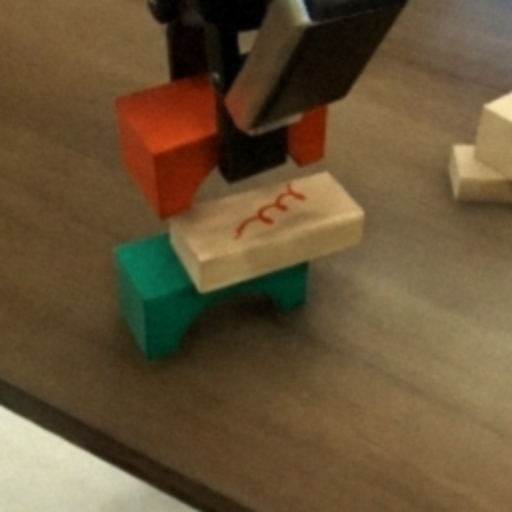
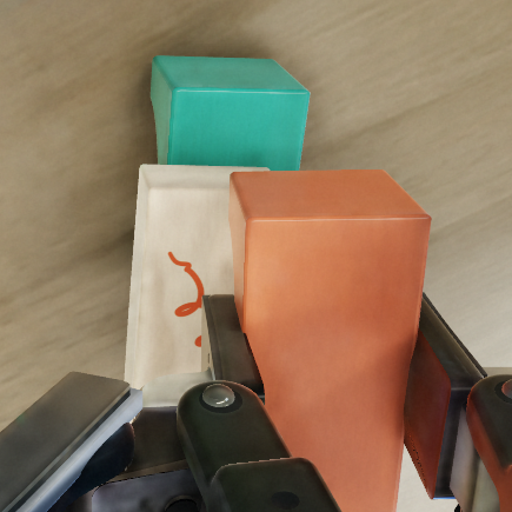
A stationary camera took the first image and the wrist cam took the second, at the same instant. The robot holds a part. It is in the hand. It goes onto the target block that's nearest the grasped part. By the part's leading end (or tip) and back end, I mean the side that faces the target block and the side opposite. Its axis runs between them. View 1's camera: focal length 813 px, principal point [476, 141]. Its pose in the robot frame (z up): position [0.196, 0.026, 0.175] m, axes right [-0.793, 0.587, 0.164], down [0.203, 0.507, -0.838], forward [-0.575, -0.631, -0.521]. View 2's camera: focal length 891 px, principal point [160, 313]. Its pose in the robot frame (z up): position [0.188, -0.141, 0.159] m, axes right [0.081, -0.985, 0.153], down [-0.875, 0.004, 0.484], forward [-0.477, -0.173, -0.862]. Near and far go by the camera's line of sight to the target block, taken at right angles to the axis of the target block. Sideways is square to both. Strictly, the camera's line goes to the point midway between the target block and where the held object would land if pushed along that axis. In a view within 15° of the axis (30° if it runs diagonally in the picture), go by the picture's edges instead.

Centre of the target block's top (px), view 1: [269, 211]
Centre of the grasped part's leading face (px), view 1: [227, 162]
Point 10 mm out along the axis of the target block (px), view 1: [270, 188]
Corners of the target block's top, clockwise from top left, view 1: [167, 209], [328, 170], [366, 212], [199, 261]
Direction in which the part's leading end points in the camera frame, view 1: [-0.17, 0.74, 0.65]
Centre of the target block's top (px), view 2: [203, 321]
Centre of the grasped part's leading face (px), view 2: [298, 315]
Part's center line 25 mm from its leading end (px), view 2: [322, 371]
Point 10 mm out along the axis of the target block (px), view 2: [213, 345]
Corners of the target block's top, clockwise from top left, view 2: [147, 187], [289, 190], [251, 433], [128, 437]
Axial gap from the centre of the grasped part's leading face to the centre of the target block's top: 12.9 mm
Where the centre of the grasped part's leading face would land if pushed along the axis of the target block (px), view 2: [281, 285]
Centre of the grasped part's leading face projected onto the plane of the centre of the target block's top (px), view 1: [227, 192]

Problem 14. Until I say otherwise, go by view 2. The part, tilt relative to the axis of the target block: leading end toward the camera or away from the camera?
Away

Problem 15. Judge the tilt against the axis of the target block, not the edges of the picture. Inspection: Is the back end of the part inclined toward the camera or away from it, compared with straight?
The back end is inclined 8° toward the camera.

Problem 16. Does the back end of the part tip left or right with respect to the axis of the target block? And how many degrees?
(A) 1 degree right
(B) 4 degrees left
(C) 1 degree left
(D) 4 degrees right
B

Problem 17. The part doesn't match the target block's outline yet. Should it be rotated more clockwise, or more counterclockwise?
It should be rotated more clockwise.

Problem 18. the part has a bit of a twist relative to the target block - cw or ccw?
ccw

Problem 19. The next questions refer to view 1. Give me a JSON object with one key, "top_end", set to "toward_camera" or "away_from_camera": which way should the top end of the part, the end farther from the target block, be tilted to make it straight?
{"top_end": "away_from_camera"}
